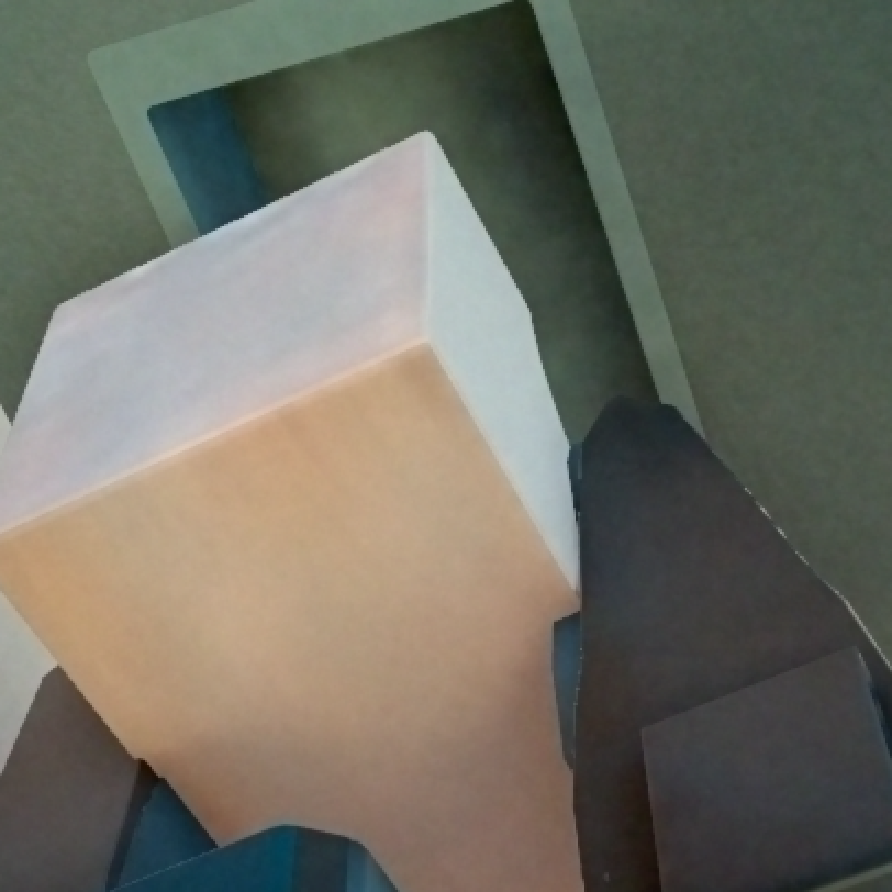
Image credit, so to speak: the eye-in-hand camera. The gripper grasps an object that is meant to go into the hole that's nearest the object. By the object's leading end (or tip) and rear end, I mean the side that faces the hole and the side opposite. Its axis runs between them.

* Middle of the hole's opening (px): [466, 404]
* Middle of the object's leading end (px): [442, 546]
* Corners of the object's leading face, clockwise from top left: [52, 304], [429, 124], [771, 750], [451, 873]
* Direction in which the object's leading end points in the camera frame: [-0.04, -0.54, 0.84]
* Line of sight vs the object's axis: 35°
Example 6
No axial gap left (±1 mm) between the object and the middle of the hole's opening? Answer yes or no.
No
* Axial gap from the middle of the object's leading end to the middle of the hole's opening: 0.016 m
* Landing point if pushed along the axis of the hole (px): [463, 432]
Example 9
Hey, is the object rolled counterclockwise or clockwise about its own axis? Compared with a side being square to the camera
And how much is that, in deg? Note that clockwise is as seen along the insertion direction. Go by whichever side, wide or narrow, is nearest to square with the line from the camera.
27° counterclockwise
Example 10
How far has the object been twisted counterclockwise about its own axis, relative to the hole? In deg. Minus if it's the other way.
8
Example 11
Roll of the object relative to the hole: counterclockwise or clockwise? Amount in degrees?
8° counterclockwise
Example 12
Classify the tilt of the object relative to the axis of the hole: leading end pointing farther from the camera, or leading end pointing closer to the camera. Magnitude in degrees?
2° farther
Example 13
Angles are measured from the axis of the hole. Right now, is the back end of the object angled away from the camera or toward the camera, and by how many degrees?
Toward the camera, 2 degrees
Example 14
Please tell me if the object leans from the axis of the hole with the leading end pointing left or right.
Left
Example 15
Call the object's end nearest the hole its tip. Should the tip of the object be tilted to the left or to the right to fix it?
The tip should be tilted to the right.
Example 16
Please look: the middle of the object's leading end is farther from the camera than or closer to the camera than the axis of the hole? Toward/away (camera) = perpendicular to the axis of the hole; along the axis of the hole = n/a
Farther
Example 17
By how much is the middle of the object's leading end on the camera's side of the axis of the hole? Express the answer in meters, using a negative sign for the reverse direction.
-0.003
